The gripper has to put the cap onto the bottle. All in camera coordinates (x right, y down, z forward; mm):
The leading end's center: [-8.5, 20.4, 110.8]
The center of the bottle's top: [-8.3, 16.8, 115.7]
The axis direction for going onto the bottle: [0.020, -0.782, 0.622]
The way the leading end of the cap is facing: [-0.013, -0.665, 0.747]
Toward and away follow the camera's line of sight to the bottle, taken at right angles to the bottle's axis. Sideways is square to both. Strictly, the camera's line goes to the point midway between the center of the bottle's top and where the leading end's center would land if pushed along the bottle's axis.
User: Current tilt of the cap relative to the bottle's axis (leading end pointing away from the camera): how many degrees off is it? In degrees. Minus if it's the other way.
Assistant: 9.9

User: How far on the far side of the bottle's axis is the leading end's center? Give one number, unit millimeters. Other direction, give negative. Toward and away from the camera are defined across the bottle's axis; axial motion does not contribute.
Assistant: -1.5

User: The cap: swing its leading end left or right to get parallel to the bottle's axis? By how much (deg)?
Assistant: Right, 0.9 degrees
